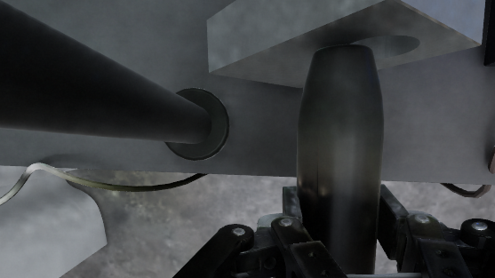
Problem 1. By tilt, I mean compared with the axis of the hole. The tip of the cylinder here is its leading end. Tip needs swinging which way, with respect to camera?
Away from the camera.
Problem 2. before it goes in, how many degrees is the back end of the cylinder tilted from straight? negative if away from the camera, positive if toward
-6°
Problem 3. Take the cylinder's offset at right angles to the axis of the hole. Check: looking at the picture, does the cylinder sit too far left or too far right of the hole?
Too far left
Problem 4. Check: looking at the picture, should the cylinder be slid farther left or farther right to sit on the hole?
Farther right
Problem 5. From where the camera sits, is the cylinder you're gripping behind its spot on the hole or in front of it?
In front
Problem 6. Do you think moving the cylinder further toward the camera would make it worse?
Yes
